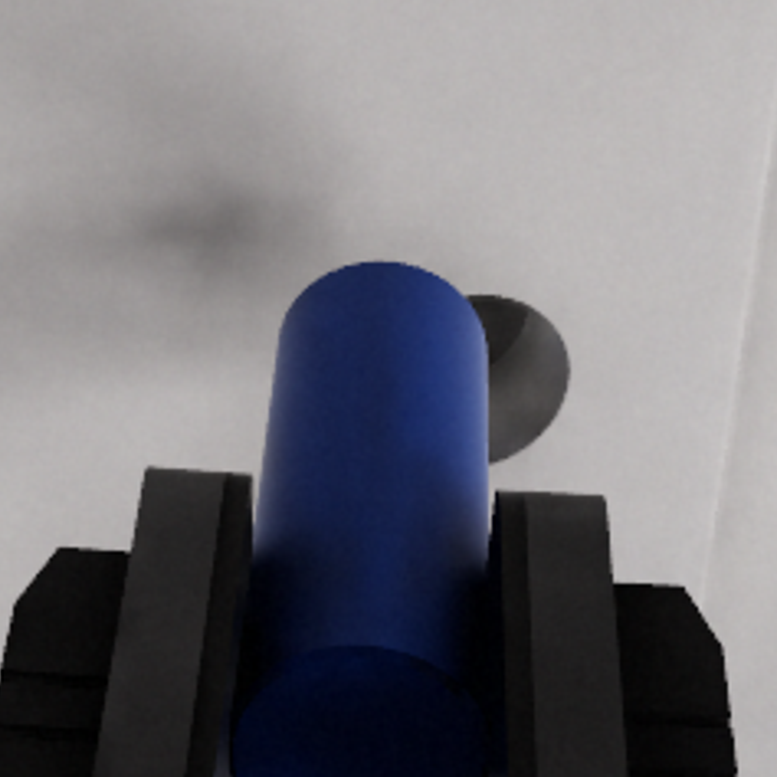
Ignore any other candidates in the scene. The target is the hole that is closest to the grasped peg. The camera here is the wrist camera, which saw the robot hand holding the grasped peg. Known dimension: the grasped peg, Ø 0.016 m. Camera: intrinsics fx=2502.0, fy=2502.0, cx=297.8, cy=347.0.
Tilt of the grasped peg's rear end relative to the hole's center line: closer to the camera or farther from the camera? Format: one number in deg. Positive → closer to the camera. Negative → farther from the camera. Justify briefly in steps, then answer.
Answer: Leading end at x=382, y=350
30 mm back along its center line: x=368, y=575
If it were straight, that would be at x=464, y=576
The difference has a component of 29.0 px closer to the camera
At about 12.03 px/mm, that's 29.0 / 12.03 = 2.4 mm
Its rear end leans asin(2.4 / 30) = 5° that way, so its leading end points farther from the camera
Final answer: 5
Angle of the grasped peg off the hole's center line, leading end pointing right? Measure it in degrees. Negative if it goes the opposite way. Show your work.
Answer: Leading end at x=382, y=350
30 mm back along its center line: x=368, y=575
If it were straight, that would be at x=464, y=576
The difference has a component of 88.1 px left
At about 15.03 px/mm, that's 88.1 / 15.03 = 5.9 mm
Its rear end leans asin(5.9 / 30) = 11° that way, so its leading end points right
Final answer: 11
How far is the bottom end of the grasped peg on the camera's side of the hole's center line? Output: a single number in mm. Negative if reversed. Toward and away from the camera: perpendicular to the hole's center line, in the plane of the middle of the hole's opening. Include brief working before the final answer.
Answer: Leading end at x=382, y=350, hole at x=470, y=384
Gap along the axis ≈ 11.9 mm
Pushed straight in, it lands at x=355, y=276
Its miss has a component of 142.1 px closer to the camera
Scale that way ≈ 10.3 px/mm
Offset = 142.1 / 10.3 = 13.8 mm
Final answer: 13.8
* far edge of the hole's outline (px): x=499, y=461
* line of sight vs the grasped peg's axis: 30°
